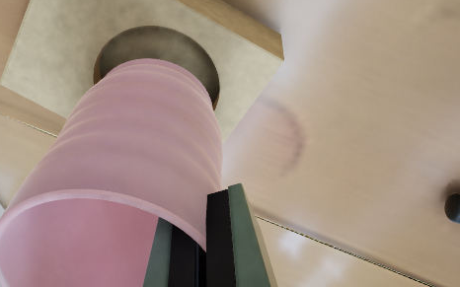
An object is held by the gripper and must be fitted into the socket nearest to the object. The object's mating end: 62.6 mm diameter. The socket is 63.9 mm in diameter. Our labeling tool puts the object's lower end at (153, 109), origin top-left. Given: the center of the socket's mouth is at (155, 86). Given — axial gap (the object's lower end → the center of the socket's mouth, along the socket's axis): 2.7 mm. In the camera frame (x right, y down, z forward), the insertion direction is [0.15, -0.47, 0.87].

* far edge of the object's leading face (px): (137, 150)
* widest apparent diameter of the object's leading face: 117 px
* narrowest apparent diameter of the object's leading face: 94 px
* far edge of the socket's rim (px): (137, 134)
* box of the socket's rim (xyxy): [93, 25, 219, 139]
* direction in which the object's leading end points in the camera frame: [0.13, -0.53, 0.84]
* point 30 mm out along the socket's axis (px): (142, 117)
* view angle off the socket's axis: 30°
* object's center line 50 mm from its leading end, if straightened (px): (131, 170)
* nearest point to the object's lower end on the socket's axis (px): (154, 88)
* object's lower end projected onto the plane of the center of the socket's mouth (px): (154, 106)
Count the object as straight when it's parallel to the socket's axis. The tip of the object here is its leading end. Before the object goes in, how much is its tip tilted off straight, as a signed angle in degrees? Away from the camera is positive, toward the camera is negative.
-3°
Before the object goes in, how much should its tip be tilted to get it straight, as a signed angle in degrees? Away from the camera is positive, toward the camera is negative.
+3°
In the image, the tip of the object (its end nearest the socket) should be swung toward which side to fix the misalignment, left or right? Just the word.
right
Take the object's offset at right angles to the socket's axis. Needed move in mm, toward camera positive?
11.2 mm
